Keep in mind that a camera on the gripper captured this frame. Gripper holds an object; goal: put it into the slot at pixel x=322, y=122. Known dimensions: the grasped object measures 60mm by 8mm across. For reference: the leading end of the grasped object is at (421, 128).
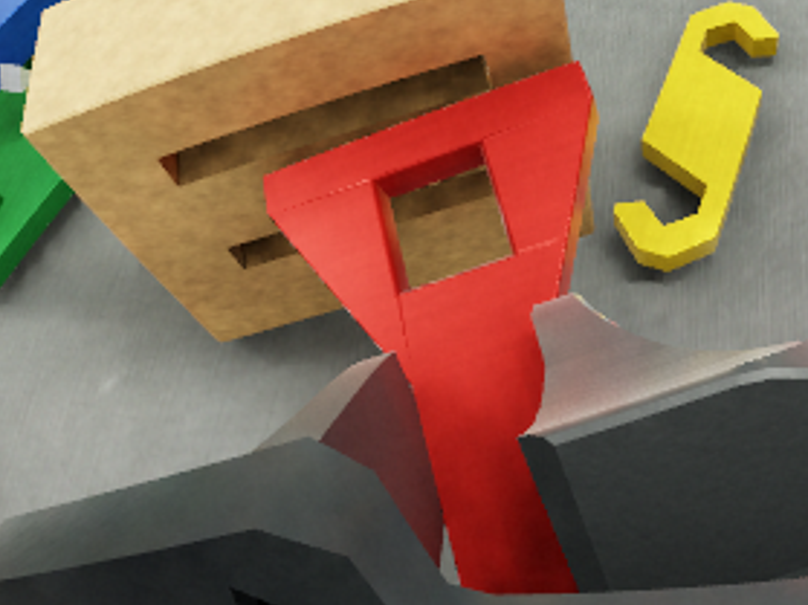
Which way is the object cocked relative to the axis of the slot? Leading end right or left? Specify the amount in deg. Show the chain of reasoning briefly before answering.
Leading end at (421, 128)
50 mm back along its center line: (492, 394)
If it were straight, that would be at (485, 381)
The difference has a component of 6.7 px right
At about 6.69 px/mm, that's 6.7 / 6.69 = 1.0 mm
Its back end leans asin(1.0 / 50) = 1° that way, so its leading end points left
Answer: Left, 1 degree

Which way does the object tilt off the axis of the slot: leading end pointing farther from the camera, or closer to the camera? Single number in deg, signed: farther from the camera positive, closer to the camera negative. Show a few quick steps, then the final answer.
If it were straight, the object would be seen about 49° from end-on
It's seen about 56° from end-on
Its back end leans 56 - 49 = 7° farther from the camera, so its leading end points closer to the camera
Answer: -7

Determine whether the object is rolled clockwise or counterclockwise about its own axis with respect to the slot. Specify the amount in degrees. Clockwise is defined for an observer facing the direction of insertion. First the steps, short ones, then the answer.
Across its leading end, its midline runs from (270, 185) to (582, 71)
Matched to the slot, that would run from (264, 177) to (583, 81)
So it's rolled about 6° counterclockwise
Answer: Counterclockwise, 6 degrees

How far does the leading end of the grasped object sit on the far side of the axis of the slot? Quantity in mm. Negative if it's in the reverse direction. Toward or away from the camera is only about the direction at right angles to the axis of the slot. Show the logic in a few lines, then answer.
Leading end at (421, 128), slot at (322, 122)
Gap along the axis ≈ 3.4 mm
Pushed straight in, it lands at (418, 114)
Its miss has a component of 11.5 px farther from the camera
Scale that way ≈ 3.78 px/mm
Offset = 11.5 / 3.78 = 3.0 mm
Answer: 3.0
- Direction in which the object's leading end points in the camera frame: [-0.25, -0.86, 0.44]
